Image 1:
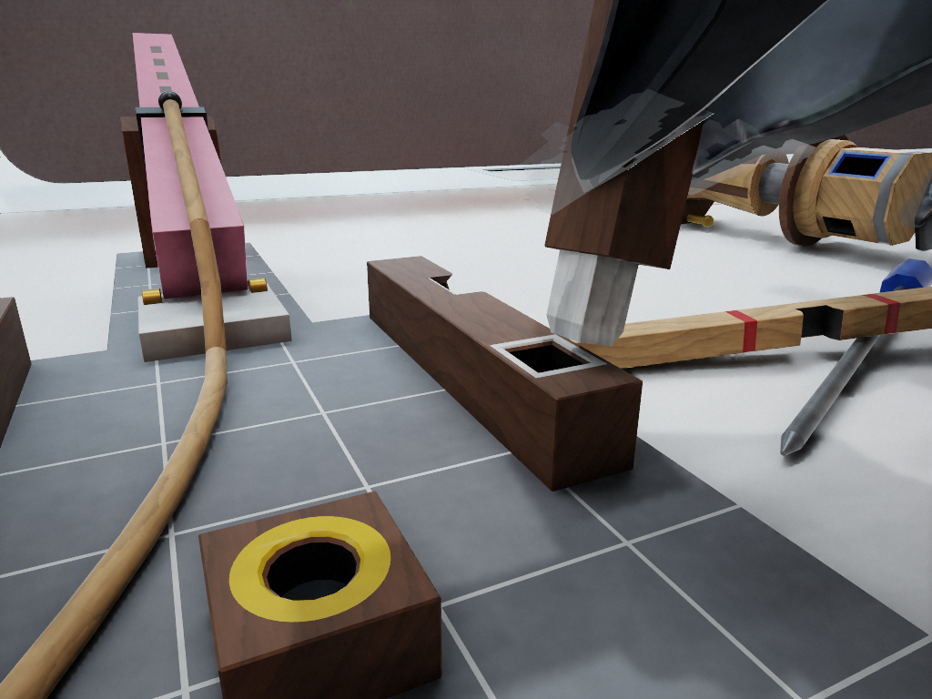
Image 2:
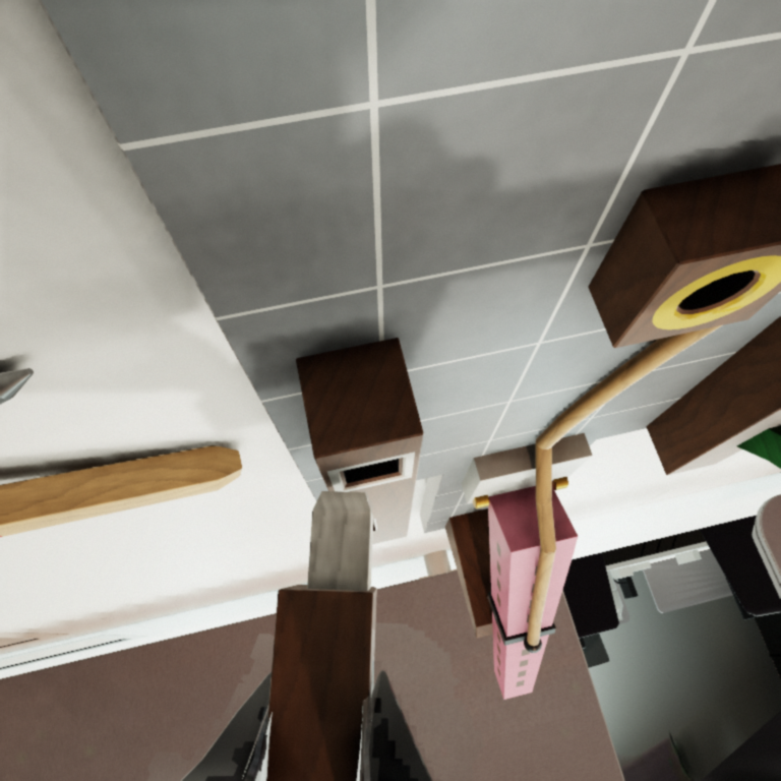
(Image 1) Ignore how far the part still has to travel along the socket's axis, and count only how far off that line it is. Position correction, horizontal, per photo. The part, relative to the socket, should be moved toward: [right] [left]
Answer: Left

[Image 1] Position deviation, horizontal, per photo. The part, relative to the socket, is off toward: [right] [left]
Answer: Right

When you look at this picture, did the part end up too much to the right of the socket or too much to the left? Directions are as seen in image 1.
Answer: right

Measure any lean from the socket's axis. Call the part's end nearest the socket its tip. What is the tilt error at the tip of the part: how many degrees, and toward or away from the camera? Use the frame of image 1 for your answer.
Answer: 14° toward the camera

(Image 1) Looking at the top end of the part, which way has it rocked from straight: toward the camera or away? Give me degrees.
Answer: Away from the camera, 14°

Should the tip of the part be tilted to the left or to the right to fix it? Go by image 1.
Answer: The tip should be tilted to the right.

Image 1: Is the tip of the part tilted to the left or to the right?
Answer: The tip is tilted to the left.
